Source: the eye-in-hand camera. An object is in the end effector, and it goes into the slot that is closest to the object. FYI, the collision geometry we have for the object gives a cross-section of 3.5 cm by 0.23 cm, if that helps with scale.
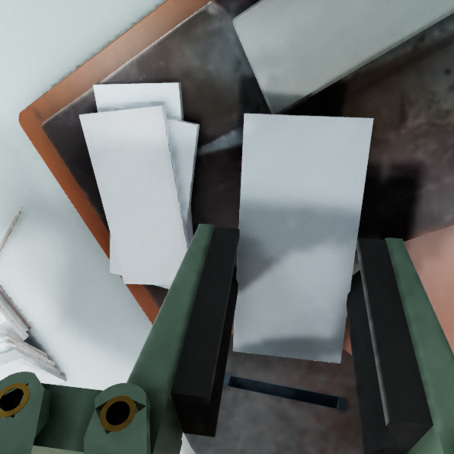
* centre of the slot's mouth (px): x=282, y=391

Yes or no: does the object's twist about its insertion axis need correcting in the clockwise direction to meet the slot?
Yes

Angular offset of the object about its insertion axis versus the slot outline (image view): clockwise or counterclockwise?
counterclockwise
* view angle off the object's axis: 58 deg
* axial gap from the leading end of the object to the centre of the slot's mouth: 13.7 mm
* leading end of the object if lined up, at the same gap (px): x=285, y=360

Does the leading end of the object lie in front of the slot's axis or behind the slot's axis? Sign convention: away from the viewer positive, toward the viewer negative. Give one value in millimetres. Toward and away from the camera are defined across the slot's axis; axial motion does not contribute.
2.3
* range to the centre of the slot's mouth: 13.3 cm
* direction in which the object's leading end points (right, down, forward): [-0.05, 0.97, 0.26]
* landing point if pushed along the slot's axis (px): x=282, y=386

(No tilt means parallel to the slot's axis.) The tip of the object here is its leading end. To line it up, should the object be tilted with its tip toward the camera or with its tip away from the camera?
Tilt it 10° with its tip away from the camera.

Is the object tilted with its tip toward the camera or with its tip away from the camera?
It's tilted 10° with its tip toward the camera.
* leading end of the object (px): x=285, y=355
